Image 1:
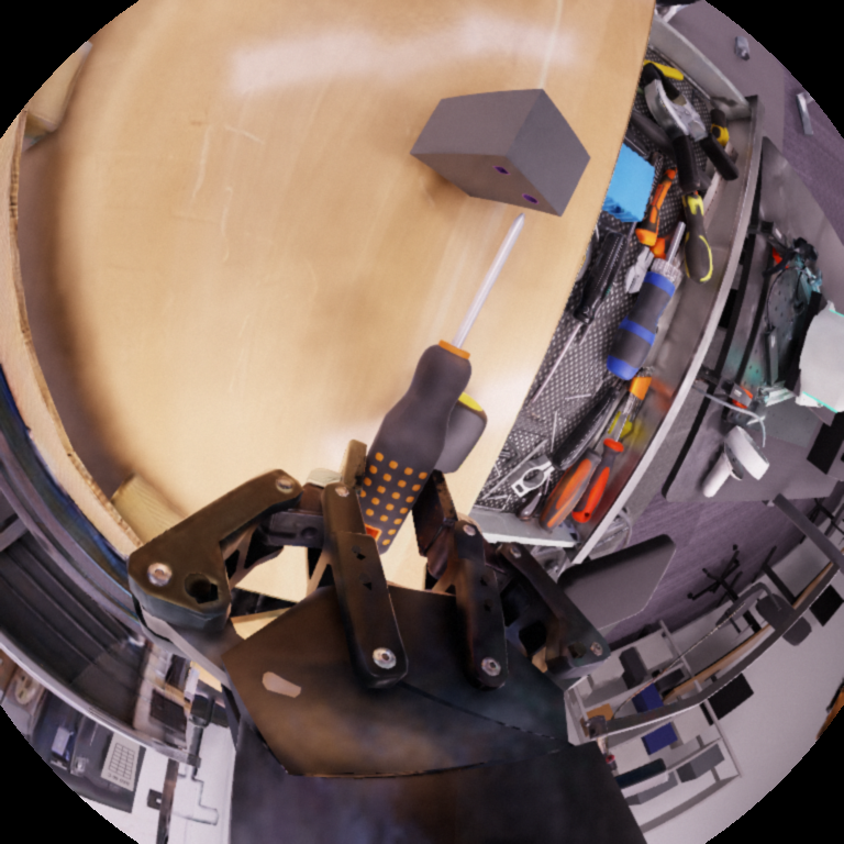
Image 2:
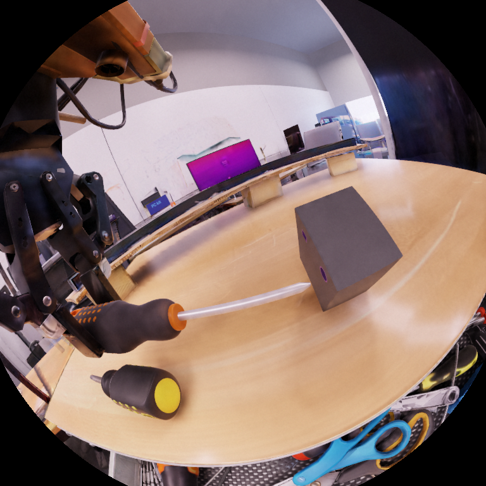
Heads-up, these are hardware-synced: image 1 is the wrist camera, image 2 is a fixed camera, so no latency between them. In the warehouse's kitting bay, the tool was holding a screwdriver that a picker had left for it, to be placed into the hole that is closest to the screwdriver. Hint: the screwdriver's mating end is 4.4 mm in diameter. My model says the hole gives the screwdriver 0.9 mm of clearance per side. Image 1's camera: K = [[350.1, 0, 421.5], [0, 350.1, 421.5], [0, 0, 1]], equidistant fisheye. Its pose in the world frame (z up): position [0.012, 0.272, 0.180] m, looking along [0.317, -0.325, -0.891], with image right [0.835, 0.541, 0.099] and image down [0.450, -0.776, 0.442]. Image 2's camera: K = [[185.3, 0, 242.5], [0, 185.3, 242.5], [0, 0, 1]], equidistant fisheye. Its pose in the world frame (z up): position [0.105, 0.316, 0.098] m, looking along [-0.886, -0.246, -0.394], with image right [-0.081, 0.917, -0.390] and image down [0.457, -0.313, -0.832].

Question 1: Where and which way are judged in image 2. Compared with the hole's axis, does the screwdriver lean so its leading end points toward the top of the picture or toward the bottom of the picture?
Down

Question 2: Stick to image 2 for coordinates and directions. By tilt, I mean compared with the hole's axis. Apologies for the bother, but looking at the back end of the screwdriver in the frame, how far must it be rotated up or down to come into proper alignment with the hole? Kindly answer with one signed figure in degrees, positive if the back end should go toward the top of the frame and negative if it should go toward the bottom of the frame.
-4°

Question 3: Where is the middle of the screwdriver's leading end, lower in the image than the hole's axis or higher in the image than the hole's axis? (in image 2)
Lower

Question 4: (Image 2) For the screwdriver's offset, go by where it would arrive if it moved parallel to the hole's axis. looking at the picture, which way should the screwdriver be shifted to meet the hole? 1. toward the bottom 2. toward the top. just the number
2

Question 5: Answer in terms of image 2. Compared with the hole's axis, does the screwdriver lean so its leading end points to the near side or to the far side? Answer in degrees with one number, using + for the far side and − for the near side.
2

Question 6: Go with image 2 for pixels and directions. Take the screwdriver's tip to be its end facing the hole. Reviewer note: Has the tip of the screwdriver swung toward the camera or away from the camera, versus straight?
The tip has swung 2° away from the camera.

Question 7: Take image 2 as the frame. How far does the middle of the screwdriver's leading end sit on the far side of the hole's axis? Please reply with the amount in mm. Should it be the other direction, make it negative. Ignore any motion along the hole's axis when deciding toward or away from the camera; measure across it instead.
0.5
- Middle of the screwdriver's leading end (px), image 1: (523, 213)
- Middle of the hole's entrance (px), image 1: (530, 198)
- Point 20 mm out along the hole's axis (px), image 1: (509, 239)
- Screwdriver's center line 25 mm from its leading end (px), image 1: (497, 265)
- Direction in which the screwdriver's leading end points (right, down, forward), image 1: [0.43, -0.85, -0.29]
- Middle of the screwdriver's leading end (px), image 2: (310, 284)
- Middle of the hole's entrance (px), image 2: (323, 274)
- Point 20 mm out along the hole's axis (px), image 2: (279, 292)
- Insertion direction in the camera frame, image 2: [0.92, -0.37, -0.13]
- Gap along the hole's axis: 6.7 mm
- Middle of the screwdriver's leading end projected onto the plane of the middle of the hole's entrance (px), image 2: (324, 277)
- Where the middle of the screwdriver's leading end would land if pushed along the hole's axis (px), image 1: (530, 200)

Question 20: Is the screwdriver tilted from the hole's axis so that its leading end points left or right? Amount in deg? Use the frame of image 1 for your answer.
0°

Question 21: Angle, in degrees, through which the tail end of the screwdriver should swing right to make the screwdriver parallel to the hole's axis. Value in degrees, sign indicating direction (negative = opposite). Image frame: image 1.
0
